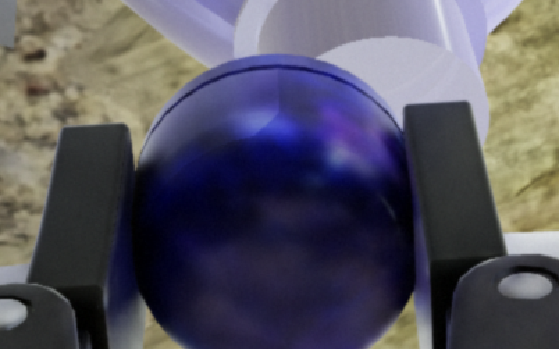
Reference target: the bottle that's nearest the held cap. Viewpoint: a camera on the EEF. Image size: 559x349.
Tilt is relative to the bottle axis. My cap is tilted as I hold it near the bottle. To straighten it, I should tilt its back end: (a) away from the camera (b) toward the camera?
a
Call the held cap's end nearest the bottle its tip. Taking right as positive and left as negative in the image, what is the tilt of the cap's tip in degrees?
2°
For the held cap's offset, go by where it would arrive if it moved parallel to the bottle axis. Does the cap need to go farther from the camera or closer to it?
Farther from the camera, by 2.3 mm.
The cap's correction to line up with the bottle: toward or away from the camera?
Away
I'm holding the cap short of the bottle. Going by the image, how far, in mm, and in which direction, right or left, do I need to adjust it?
12.5 mm, right
